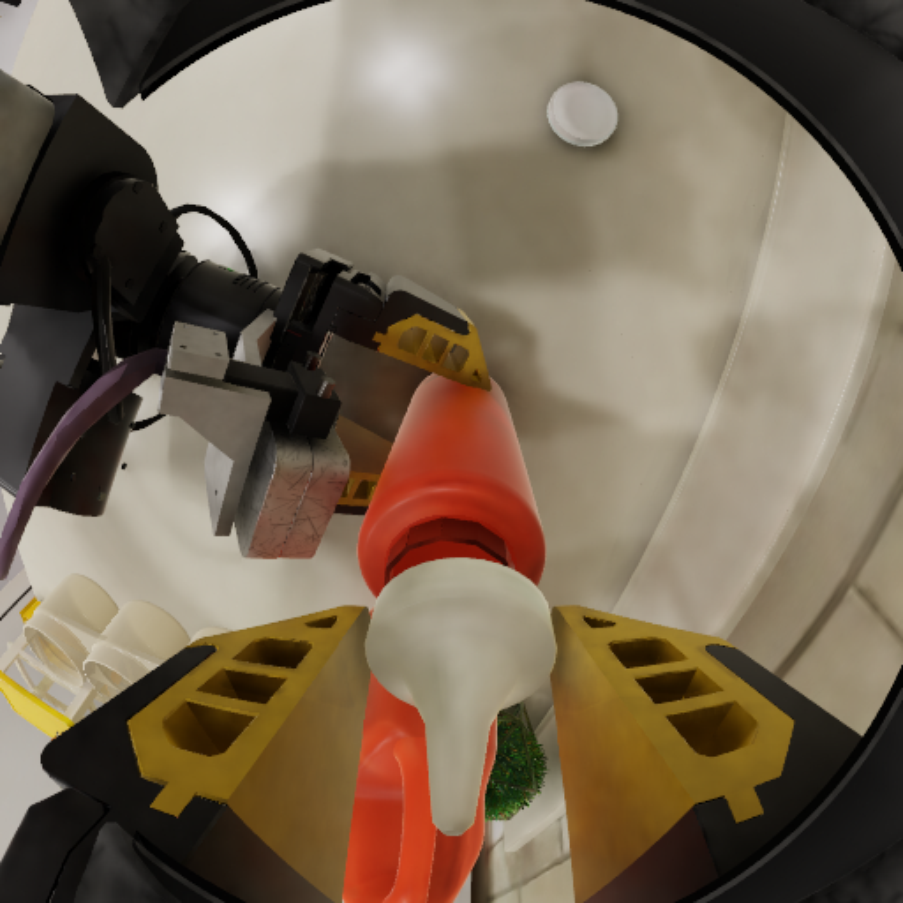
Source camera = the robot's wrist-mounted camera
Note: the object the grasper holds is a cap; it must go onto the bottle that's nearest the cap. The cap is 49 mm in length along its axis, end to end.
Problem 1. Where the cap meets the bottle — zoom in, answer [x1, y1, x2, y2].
[220, 413, 710, 903]
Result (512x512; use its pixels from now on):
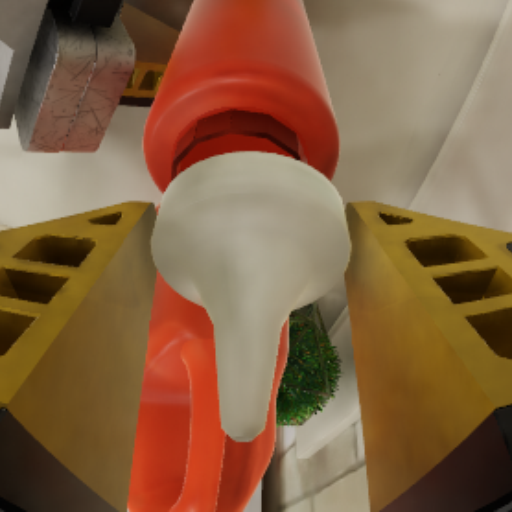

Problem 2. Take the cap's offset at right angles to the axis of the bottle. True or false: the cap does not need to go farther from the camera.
False

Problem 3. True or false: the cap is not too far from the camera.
True

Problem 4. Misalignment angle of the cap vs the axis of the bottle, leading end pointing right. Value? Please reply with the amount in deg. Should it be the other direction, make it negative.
1

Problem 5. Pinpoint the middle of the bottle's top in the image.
(239, 187)

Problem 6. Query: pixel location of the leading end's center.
(251, 221)

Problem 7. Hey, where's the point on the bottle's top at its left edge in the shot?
(169, 183)

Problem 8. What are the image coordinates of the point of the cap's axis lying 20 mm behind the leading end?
(248, 293)

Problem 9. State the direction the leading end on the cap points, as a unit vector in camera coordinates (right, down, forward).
[0.04, -0.38, 0.92]

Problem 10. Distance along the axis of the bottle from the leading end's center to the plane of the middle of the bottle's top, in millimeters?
14.6 mm

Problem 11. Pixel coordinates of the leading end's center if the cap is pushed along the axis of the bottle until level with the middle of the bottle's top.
(252, 179)

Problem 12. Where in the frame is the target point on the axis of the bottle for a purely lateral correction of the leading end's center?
(237, 229)
